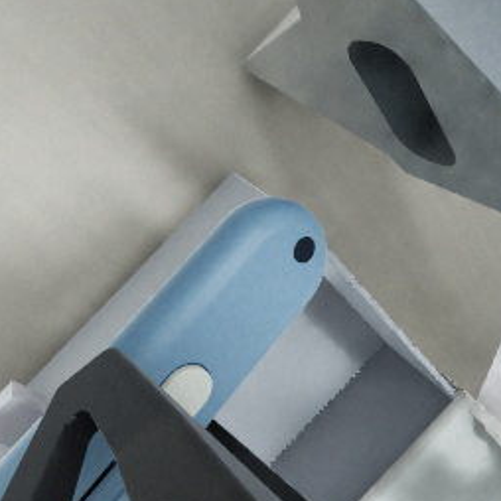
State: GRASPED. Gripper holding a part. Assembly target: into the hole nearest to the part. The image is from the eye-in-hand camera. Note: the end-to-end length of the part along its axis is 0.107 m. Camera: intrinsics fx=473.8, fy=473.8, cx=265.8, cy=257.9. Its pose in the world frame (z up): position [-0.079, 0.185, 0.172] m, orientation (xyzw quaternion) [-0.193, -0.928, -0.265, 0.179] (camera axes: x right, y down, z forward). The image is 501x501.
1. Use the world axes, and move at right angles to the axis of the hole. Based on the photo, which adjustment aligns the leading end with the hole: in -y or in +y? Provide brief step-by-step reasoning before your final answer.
Move right ≈ -1.1 mm, along [-0.32, 0.73, 0.60]
Move away from the camera ≈ -11.7 mm, along [-0.24, 0.55, -0.80]
y: -1.1 × 0.73 + -11.7 × 0.55 = -7.2 mm
Answer: -y
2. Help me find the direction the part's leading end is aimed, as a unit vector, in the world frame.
[-0.93, -0.29, -0.21]
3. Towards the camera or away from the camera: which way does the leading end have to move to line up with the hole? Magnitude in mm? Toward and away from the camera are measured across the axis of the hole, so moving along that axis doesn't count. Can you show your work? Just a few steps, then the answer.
Leading end at [308, 214], hole at [402, 108]
Gap along the axis ≈ 29.7 mm
Pushed straight in, it lands at [392, 125]
Its miss has a component of 20.0 px away from the camera
Scale that way ≈ 1.71 px/mm
Offset = 20.0 / 1.71 = 11.7 mm
Answer: towards, 11.7 mm
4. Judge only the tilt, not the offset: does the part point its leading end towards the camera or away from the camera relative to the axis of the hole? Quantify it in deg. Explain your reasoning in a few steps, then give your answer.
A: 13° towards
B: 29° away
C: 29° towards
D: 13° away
If it were straight, the part would be seen about 83° from end-on
It's seen about 70° from end-on
Its tail end leans 83 - 70 = 13° towards the camera, so its leading end points away from the camera
Answer: D
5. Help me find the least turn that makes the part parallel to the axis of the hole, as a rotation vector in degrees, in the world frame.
[-5, 11, 6]
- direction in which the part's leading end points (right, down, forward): [0.64, -0.74, 0.22]
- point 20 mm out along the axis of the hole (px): [339, 175]
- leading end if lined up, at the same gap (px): [309, 207]
